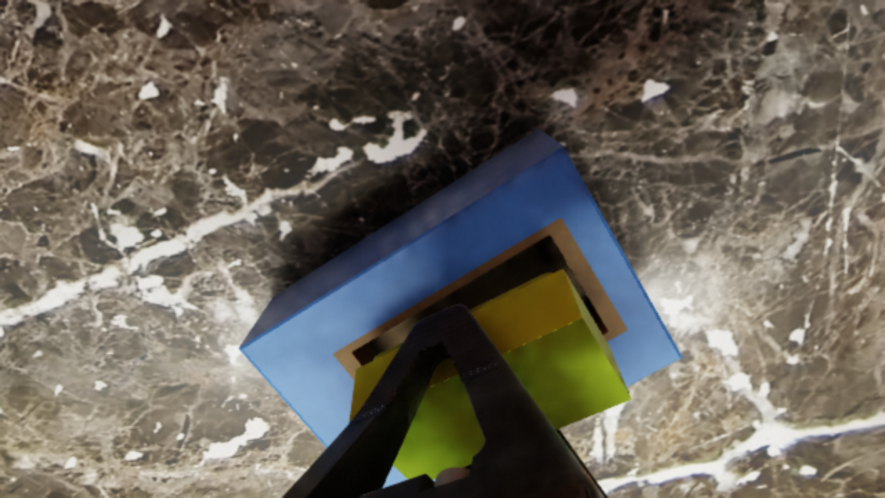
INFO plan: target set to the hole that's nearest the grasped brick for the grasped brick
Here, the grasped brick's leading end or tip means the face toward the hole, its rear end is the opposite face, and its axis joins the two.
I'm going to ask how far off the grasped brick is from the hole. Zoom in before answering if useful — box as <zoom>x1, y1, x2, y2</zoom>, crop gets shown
<zoom>210, 58, 650, 498</zoom>
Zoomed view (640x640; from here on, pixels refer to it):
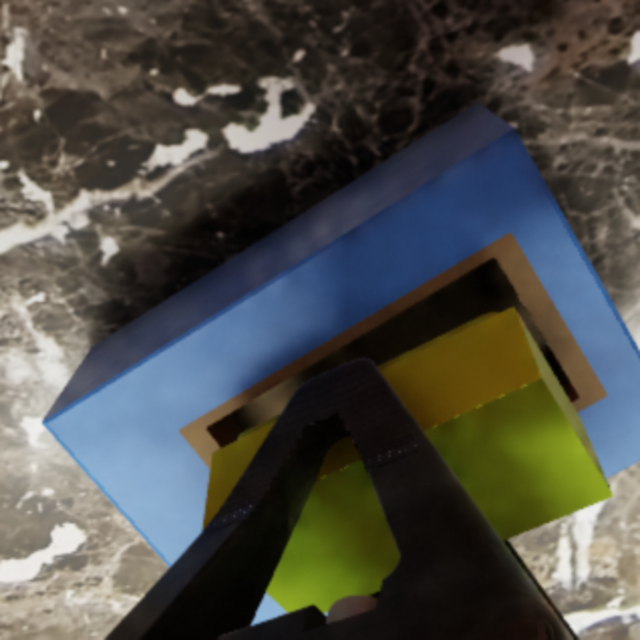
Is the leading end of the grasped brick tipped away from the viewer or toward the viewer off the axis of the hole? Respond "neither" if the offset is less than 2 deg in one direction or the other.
Toward
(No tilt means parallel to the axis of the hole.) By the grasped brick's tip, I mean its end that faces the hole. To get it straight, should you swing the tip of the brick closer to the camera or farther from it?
farther
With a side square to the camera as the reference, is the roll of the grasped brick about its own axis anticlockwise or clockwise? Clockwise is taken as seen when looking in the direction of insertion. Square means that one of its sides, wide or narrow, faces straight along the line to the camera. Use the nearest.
Anticlockwise
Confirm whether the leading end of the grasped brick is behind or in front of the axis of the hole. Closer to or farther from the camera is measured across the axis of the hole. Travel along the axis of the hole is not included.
In front
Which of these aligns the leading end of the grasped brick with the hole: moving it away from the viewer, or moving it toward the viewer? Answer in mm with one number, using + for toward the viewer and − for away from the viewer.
-3.2
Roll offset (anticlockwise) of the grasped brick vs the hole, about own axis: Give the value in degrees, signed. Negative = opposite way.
-1.3
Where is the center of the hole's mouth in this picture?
(392, 413)
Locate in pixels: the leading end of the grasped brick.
(393, 417)
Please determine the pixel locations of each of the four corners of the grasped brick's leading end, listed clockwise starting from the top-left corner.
(230, 436), (500, 304), (557, 399), (303, 512)
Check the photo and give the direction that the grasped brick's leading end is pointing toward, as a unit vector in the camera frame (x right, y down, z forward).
[-0.04, -0.55, 0.84]
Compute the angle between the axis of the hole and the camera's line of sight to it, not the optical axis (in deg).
29.8
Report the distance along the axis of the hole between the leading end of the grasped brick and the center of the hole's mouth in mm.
7.5 mm
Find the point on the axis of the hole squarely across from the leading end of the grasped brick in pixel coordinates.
(395, 432)
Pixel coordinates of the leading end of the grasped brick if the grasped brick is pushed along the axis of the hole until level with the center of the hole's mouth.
(390, 399)
